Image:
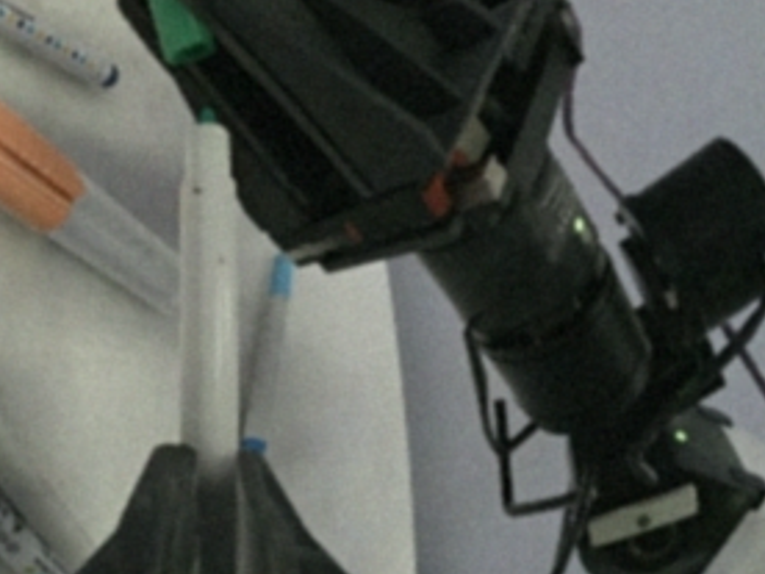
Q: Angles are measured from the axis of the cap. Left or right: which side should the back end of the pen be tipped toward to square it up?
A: Right
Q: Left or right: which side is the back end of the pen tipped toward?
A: Left
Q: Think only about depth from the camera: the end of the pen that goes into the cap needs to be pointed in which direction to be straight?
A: Toward the camera
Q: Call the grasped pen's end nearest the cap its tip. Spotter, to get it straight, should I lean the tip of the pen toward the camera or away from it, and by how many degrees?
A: Toward the camera, 13.6°
